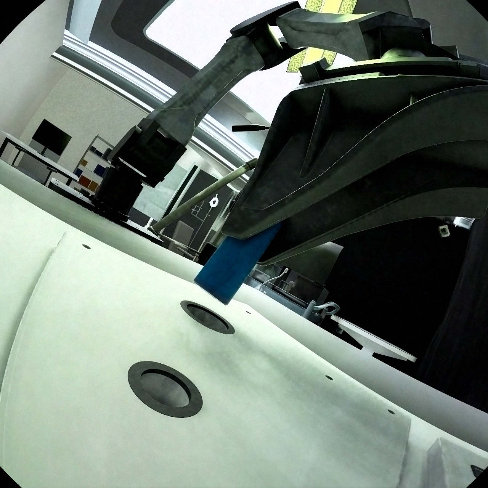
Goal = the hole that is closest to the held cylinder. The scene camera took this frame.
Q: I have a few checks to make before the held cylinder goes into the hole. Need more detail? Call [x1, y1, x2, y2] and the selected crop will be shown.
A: [130, 160, 310, 340]
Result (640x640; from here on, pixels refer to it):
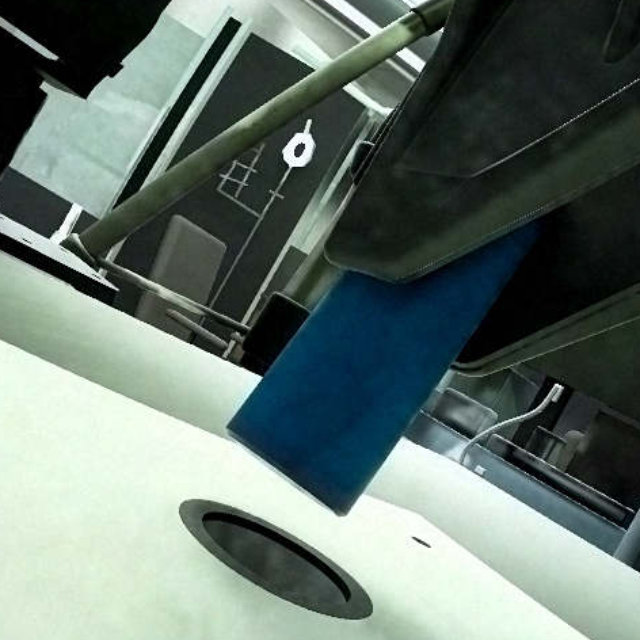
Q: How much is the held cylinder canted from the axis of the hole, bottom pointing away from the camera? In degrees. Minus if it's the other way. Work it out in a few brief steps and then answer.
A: If it were straight, the held cylinder would be seen about 79° from end-on
It's seen about 92° from end-on
Its upper end leans 92 - 79 = 13° further from the camera, so its bottom points nearer to the camera
Answer: -13
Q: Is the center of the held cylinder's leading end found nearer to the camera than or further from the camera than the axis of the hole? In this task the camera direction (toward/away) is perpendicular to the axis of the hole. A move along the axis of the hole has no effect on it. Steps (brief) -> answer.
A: Bottom at (282, 476), hole at (277, 556)
Gap along the axis ≈ 6.7 mm
Pushed straight in, it lands at (253, 528)
Its miss has a component of 12.7 px further from the camera
Scale that way ≈ 2.55 px/mm
Offset = 12.7 / 2.55 = 5.0 mm
Answer: Further
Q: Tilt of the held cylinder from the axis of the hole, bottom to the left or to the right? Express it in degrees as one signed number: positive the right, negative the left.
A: -7
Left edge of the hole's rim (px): (203, 514)
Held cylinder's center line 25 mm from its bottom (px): (414, 295)
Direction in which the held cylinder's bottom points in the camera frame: [-0.57, 0.77, -0.30]
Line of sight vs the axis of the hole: 74°
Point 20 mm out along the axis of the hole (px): (372, 387)
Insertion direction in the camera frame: [-0.49, 0.87, -0.07]
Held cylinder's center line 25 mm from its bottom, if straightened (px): (397, 272)
